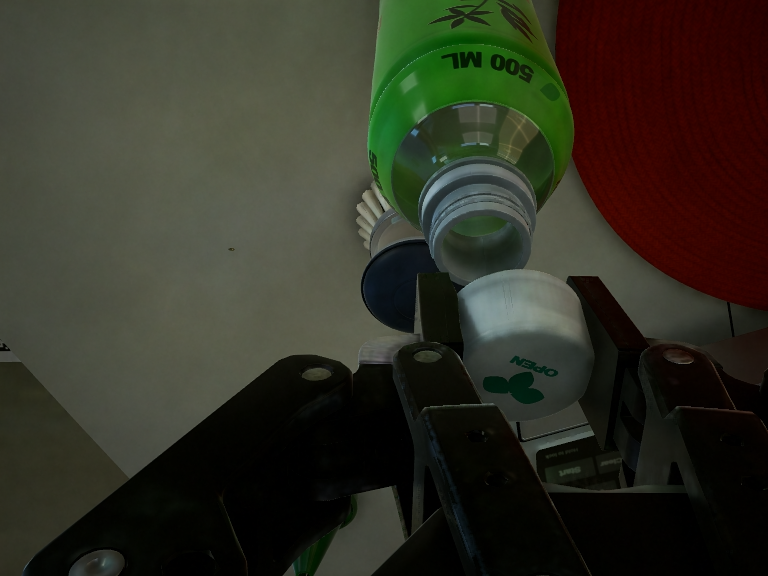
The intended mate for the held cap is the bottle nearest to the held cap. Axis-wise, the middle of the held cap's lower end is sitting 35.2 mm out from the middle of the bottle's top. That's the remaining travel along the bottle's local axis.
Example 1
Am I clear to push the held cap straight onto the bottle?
No. Swing the held cap's tail end 5° nearer to the camera, pivoting on its leading end. Shift the held cap 0.0046 m to the left and 0.0066 m further from the camera. Then push it straight on.
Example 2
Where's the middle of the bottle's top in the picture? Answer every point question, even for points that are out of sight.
[482, 250]
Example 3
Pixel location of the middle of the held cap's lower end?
[511, 318]
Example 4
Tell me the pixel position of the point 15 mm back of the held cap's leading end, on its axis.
[520, 371]
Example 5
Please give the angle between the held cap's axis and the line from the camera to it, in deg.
46°
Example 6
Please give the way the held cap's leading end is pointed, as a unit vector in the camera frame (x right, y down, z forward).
[-0.01, -0.68, 0.73]
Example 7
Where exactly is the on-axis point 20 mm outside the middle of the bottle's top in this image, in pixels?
[487, 299]
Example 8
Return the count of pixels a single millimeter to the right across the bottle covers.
3.9
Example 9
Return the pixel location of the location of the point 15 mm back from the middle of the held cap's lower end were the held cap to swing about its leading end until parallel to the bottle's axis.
[518, 367]
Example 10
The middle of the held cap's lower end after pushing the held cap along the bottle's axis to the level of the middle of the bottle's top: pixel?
[497, 227]
